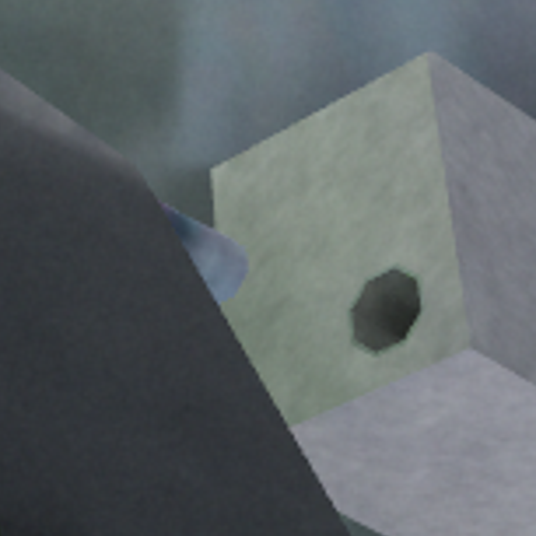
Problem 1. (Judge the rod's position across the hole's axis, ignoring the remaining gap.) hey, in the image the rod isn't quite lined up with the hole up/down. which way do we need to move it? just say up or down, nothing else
up
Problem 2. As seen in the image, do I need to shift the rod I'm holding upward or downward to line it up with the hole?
upward
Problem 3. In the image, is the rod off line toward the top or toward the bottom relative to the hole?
Toward the bottom
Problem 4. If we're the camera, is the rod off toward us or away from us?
toward us
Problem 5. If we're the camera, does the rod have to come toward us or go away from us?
away from us
